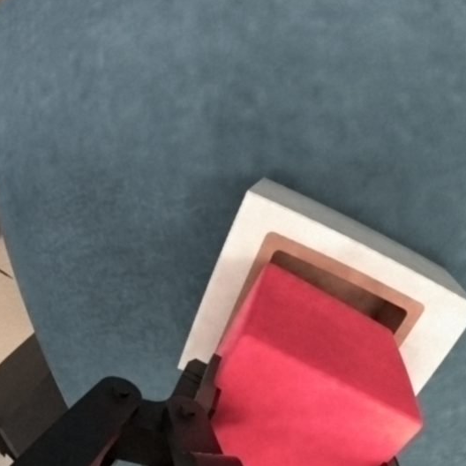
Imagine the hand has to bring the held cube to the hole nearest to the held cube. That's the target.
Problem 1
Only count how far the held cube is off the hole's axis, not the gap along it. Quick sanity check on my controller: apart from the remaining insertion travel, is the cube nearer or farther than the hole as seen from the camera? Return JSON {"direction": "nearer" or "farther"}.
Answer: {"direction": "farther"}
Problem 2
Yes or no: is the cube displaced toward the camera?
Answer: No
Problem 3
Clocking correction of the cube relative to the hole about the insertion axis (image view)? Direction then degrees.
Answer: CCW 4.8 deg
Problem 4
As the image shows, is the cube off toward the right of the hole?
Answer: No
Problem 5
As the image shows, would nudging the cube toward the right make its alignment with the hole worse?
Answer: No
